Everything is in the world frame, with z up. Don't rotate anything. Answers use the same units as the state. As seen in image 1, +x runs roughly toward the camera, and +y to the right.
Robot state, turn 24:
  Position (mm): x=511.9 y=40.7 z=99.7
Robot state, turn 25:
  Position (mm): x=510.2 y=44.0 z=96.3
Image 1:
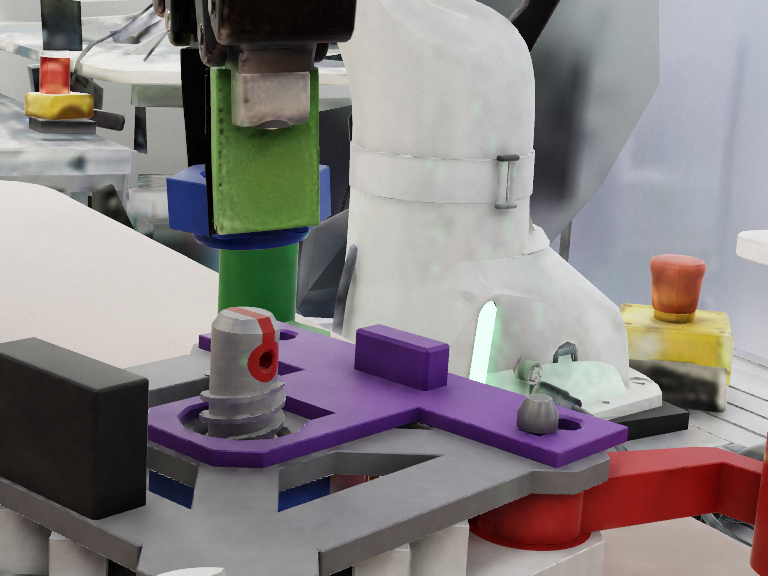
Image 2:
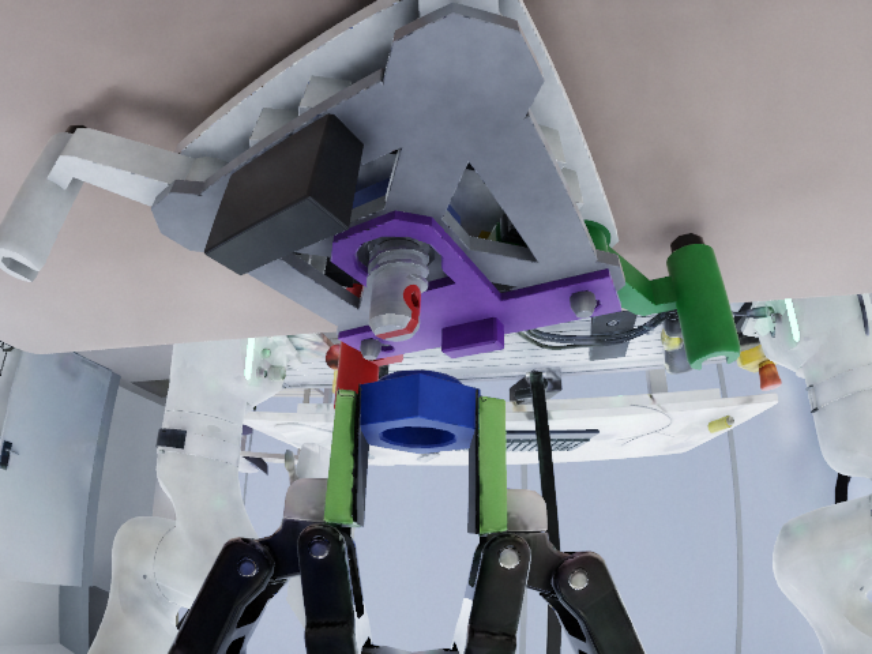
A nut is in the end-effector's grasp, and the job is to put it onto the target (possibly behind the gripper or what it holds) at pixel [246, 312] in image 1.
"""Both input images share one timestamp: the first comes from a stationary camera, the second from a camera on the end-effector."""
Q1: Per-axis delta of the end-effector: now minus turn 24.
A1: x=-1.7 y=3.3 z=-3.4

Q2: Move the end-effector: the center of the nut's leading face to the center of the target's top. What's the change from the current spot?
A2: x=9.2 y=0.0 z=-16.0

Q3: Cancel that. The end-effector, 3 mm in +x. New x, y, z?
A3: x=513.2 y=44.0 z=96.3
